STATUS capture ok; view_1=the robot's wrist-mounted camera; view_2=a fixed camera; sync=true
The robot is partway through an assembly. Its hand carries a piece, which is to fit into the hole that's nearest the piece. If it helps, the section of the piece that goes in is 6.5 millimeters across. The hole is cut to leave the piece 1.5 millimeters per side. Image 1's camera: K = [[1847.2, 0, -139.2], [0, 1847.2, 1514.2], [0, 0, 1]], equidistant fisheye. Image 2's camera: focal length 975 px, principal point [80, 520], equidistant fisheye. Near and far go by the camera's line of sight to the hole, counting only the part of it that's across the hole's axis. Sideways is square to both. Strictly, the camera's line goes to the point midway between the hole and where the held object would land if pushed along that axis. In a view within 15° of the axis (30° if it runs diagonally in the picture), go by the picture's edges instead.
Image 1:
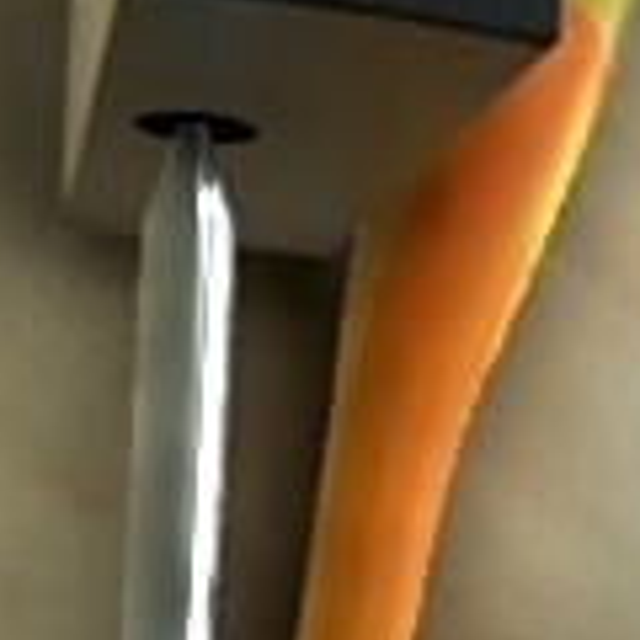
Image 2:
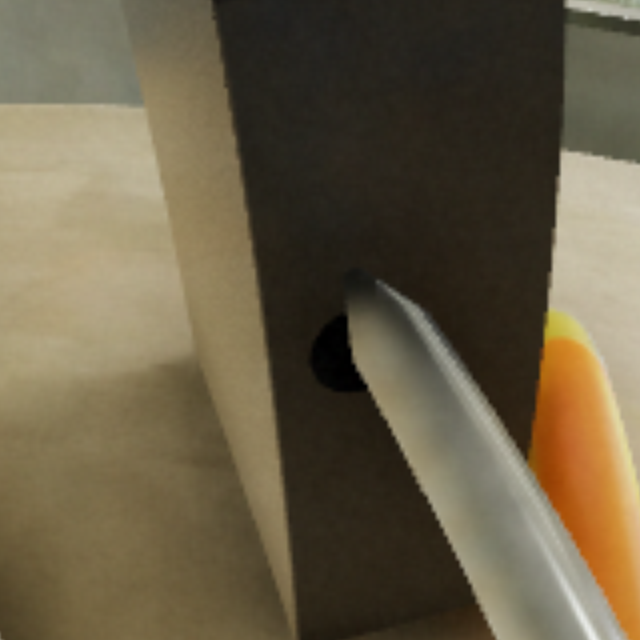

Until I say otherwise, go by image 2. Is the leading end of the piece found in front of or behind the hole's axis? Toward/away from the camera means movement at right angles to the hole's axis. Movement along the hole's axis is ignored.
in front

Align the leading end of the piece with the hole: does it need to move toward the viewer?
no
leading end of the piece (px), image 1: [193, 125]
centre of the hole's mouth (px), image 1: [196, 128]
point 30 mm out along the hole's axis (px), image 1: [174, 493]
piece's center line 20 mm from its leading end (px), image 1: [183, 384]
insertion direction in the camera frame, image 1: [0.05, -0.88, -0.47]
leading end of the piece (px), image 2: [354, 278]
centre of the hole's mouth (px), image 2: [362, 349]
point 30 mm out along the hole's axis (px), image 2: [508, 634]
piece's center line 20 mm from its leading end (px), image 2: [465, 458]
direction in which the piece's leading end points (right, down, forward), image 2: [-0.15, -0.72, 0.67]
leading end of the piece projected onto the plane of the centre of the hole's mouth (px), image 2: [343, 261]
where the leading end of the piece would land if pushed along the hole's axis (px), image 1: [194, 94]
